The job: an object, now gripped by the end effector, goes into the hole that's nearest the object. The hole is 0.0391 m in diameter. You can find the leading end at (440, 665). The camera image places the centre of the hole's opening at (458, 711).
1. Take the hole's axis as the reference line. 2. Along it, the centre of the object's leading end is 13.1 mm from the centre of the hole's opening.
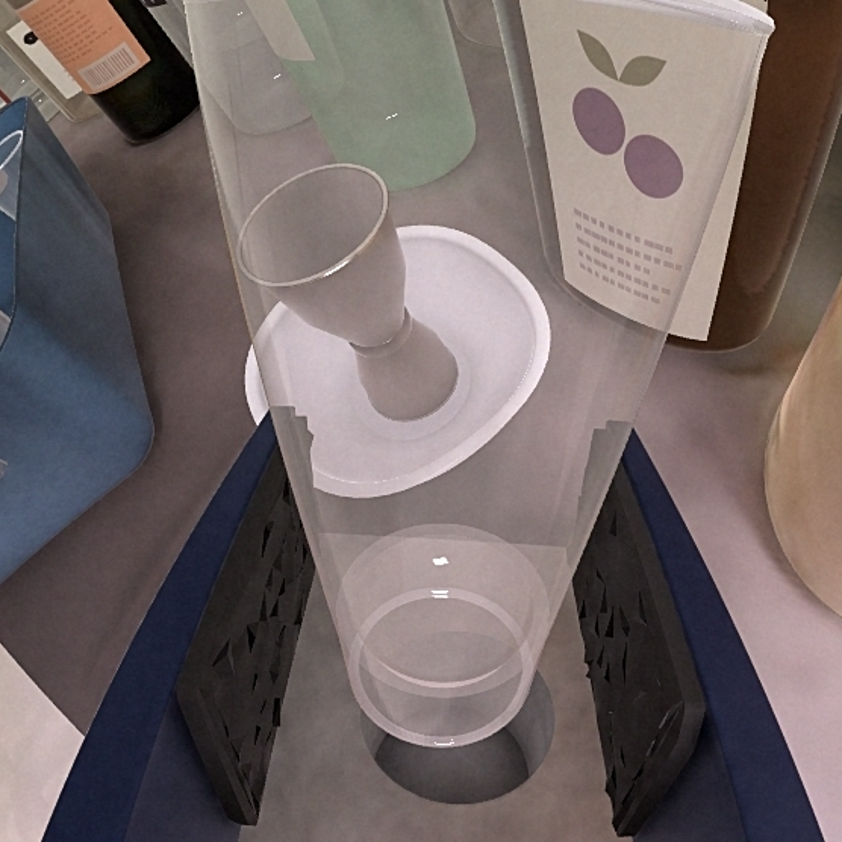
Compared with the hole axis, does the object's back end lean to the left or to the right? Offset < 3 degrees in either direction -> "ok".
ok
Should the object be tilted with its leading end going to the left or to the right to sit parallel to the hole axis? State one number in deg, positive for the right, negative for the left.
-1
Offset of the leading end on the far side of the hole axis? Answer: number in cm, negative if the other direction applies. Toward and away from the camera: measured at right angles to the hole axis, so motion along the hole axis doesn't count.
+0.27
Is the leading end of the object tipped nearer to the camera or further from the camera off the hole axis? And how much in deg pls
Further, 1 degree
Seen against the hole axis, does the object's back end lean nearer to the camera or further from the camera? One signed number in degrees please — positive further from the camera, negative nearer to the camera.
-1
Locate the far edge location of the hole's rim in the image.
(464, 631)
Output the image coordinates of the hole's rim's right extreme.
(555, 719)
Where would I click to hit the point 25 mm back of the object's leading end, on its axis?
(444, 582)
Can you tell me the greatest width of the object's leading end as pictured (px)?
183 px
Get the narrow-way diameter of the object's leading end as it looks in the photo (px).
158 px
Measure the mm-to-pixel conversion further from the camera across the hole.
4.4
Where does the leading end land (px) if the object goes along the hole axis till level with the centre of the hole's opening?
(438, 698)
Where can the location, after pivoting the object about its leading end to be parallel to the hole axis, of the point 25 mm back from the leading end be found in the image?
(446, 580)
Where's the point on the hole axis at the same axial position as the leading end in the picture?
(462, 679)
